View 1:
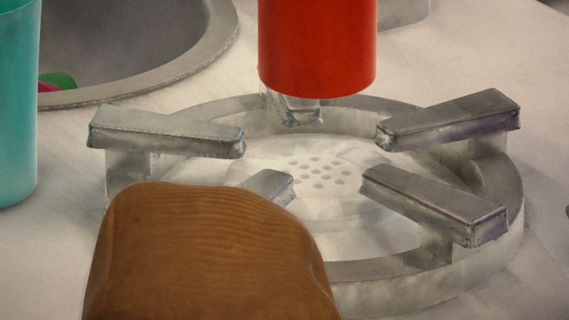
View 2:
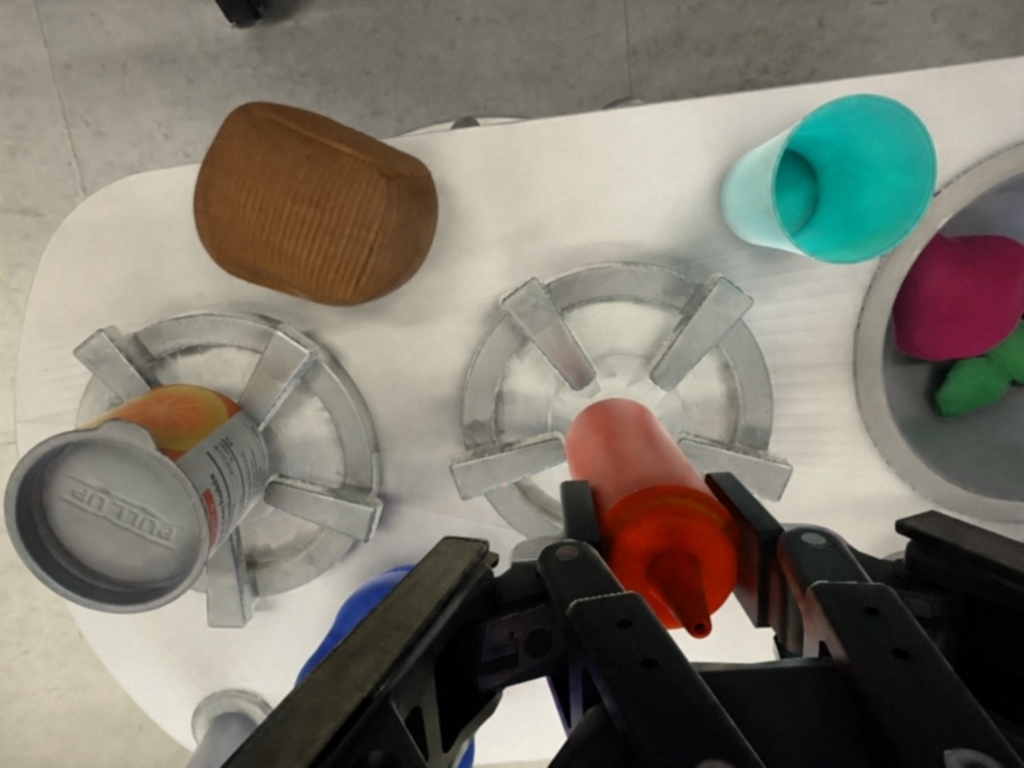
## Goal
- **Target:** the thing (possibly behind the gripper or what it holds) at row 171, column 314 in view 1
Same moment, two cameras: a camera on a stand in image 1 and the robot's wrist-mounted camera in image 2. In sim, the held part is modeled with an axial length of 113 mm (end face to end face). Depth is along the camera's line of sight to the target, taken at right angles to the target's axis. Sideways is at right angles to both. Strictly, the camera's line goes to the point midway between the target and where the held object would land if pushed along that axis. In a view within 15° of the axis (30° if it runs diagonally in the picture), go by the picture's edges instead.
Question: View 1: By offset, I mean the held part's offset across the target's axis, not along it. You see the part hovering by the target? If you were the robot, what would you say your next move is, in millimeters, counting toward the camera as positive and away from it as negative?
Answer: -7 mm
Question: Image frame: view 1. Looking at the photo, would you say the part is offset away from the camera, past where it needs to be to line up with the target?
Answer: No
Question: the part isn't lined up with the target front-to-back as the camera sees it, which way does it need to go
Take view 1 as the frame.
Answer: back, away from the camera
